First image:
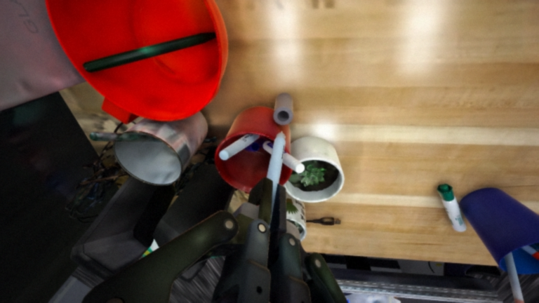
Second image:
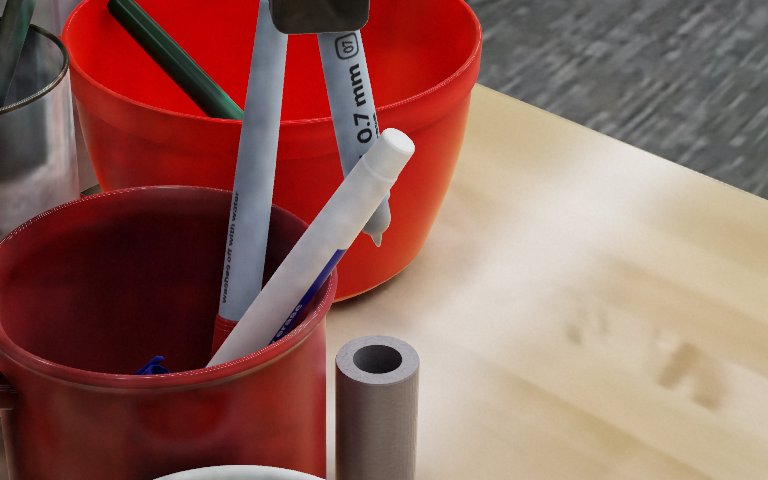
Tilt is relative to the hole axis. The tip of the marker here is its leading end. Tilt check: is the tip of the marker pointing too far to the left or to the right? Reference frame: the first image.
right
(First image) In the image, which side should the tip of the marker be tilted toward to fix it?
Left
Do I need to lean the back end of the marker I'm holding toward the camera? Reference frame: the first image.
Yes.
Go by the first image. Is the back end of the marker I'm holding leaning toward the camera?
No.
